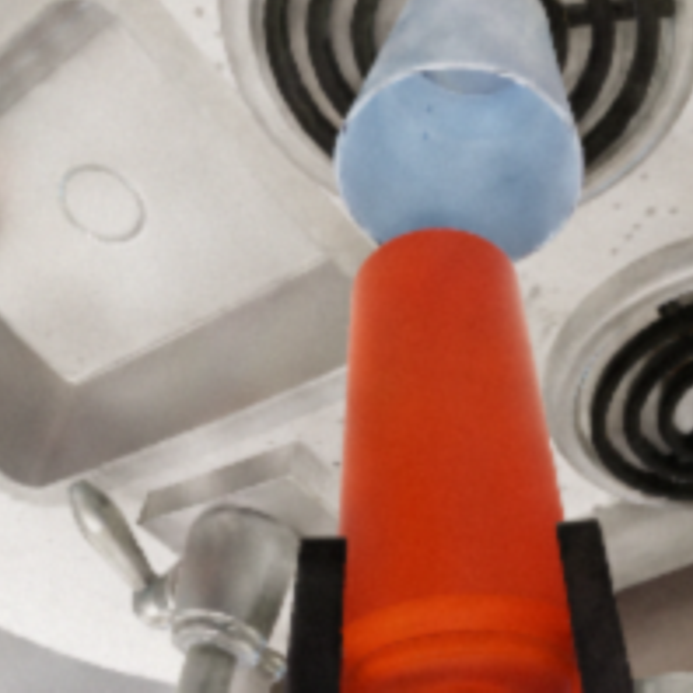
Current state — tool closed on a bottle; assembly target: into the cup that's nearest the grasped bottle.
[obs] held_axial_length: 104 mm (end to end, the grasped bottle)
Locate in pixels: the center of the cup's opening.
(458, 175)
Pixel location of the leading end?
(435, 291)
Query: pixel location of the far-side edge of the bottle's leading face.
(428, 352)
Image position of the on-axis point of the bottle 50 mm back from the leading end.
(448, 488)
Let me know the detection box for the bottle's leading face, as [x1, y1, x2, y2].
[352, 224, 518, 352]
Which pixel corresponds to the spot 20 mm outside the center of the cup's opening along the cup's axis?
(451, 237)
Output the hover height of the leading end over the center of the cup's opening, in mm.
8 mm
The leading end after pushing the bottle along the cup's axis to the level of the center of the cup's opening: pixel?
(438, 268)
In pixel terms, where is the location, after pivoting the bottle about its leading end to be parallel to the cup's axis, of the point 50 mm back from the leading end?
(409, 490)
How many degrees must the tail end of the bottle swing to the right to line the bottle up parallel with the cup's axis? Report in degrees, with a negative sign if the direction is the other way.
-7
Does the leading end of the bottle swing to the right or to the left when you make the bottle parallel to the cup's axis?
right
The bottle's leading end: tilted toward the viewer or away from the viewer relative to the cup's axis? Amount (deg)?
away, 1°
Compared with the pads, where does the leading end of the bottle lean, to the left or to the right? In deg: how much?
left, 1°
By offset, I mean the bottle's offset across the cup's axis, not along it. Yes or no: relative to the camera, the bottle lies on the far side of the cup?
Yes
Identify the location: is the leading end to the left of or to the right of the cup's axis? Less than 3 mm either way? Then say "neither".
neither
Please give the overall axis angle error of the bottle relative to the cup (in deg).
7°
